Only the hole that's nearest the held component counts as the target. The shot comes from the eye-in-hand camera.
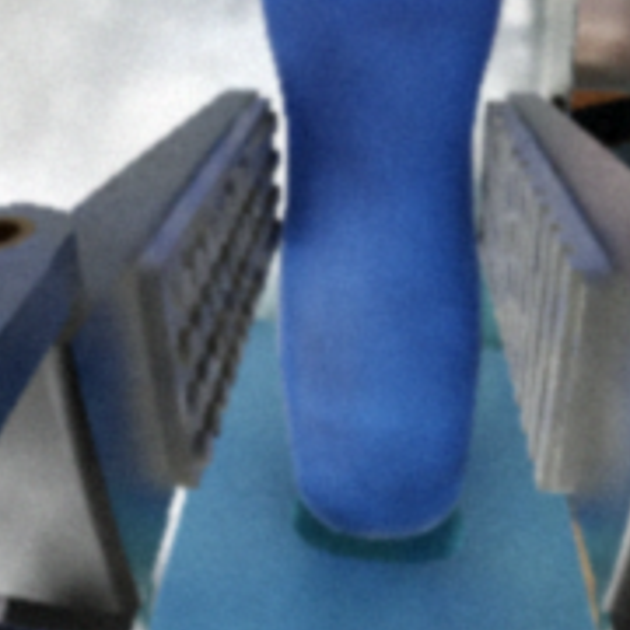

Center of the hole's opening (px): (378, 520)
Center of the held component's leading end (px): (380, 522)
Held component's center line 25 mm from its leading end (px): (379, 432)
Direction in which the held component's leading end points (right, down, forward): [-0.02, 0.90, 0.44]
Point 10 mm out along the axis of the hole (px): (385, 487)
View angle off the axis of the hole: 40 degrees
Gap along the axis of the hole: 1.6 mm
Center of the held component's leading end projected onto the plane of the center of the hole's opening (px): (379, 527)
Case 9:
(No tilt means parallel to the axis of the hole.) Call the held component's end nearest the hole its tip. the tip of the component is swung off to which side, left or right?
right
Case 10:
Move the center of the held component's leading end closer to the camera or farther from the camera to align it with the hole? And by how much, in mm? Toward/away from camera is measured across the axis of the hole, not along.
1.8 mm farther
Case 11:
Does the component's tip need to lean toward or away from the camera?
It needs to lean toward the camera.
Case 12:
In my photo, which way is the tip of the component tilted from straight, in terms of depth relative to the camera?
Away from the camera
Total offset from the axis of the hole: 1.9 mm
